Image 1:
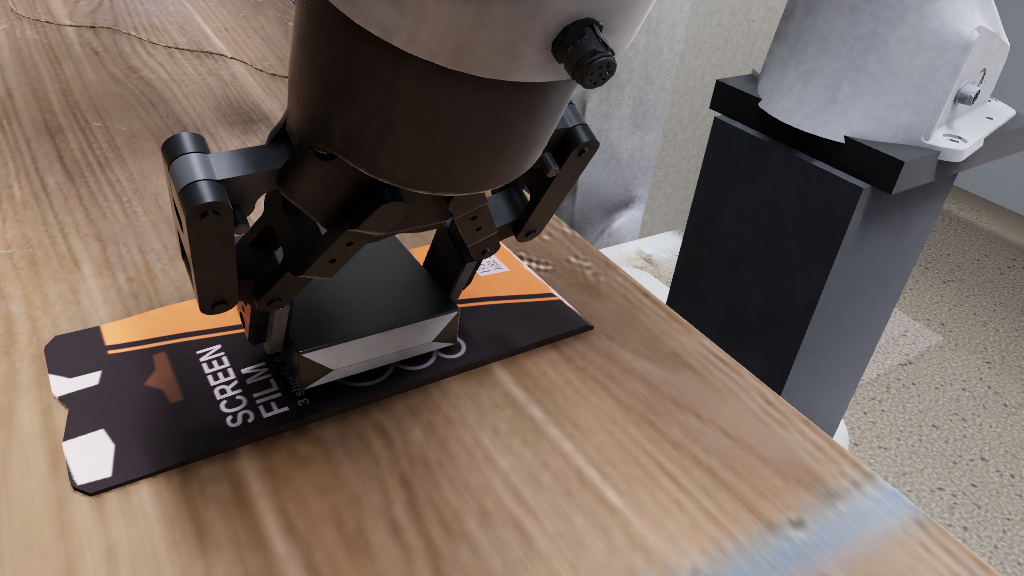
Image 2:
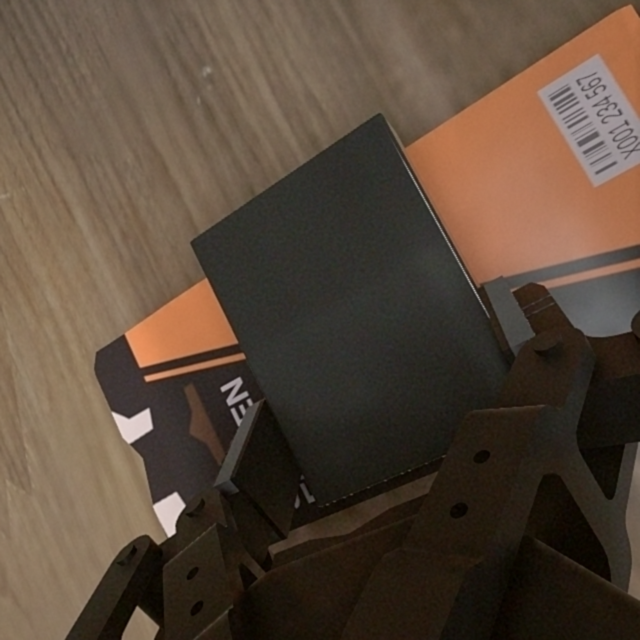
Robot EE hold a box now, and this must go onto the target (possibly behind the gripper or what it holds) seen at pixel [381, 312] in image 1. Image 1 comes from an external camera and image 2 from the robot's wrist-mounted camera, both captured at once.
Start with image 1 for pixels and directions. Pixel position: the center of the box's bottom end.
(342, 306)
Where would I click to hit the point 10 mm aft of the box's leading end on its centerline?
(341, 288)
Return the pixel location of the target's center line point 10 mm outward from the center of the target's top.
(381, 293)
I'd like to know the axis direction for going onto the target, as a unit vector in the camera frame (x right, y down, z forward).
[-0.10, 0.82, 0.56]
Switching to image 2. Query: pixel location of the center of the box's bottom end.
(365, 315)
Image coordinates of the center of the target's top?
(423, 309)
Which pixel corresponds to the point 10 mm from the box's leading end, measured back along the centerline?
(356, 316)
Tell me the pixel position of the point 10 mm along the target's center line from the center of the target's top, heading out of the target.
(417, 310)
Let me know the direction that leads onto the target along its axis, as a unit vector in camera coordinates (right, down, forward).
[0.35, -0.05, 0.93]
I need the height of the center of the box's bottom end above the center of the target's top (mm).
3.6
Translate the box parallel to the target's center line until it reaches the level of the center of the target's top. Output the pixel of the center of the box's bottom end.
(368, 314)
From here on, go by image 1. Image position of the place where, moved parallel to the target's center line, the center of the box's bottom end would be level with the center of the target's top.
(342, 313)
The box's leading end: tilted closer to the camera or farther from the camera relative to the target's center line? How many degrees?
0.7° farther
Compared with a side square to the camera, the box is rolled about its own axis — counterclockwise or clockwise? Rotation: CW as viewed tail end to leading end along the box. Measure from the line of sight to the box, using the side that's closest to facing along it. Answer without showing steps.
Counterclockwise
